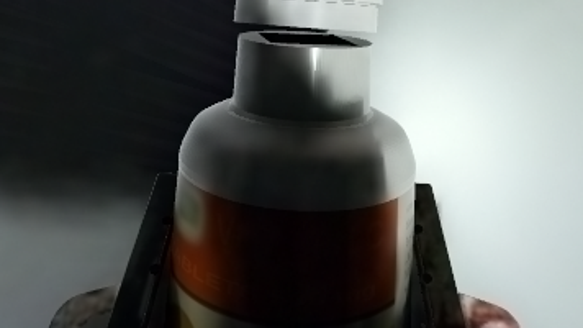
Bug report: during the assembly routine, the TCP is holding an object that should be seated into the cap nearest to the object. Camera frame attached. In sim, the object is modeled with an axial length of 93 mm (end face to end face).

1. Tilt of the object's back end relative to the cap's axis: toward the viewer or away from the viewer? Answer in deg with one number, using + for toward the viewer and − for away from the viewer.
-5

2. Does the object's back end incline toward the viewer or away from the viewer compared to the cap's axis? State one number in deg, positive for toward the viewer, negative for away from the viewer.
-5

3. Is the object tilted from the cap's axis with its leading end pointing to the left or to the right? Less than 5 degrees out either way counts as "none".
none

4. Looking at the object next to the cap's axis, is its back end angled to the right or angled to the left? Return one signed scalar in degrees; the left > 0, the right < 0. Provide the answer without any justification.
-1
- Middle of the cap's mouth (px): [305, 26]
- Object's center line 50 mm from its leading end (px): [290, 267]
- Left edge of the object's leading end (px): [239, 34]
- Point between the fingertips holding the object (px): [293, 197]
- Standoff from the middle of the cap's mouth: 2.7 mm
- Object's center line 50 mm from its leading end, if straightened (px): [287, 276]
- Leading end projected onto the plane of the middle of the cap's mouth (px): [306, 27]
